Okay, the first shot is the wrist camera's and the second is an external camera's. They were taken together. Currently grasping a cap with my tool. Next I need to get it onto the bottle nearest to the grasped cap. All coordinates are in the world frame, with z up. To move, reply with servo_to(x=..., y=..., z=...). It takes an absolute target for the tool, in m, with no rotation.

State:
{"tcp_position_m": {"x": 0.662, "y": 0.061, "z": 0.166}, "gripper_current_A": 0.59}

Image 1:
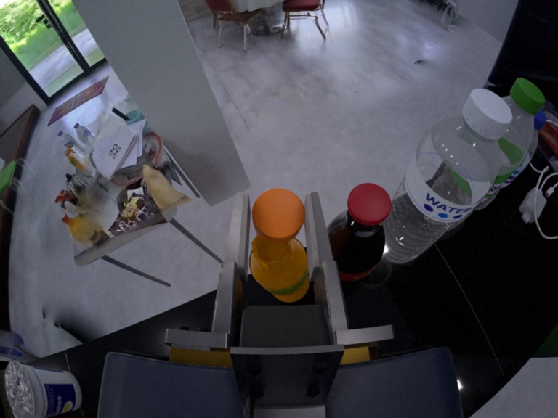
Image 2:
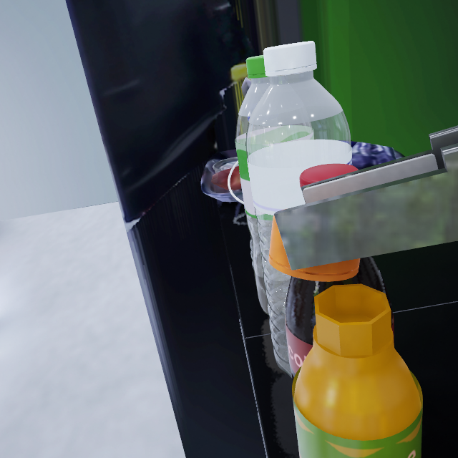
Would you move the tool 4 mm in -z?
servo_to(x=0.662, y=0.061, z=0.162)
